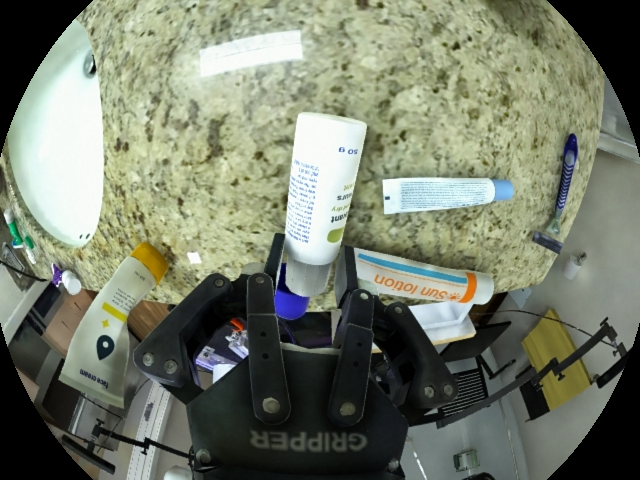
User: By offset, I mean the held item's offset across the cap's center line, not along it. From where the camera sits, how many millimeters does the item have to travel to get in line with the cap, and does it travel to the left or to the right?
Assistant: 12 mm, to the left
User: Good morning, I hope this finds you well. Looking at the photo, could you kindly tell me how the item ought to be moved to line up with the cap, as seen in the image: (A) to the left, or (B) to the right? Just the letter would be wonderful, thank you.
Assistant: A
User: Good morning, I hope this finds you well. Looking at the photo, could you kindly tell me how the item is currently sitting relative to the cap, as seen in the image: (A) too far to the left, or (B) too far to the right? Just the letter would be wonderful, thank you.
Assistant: B
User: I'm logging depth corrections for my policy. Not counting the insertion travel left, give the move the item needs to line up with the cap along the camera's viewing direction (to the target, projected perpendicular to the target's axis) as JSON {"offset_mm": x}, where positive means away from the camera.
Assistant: {"offset_mm": 8}
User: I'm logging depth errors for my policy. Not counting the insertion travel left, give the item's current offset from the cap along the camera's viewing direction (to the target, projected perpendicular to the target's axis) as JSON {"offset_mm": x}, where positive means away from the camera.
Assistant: {"offset_mm": -8}
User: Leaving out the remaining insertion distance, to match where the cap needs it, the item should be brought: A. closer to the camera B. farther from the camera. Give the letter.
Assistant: B
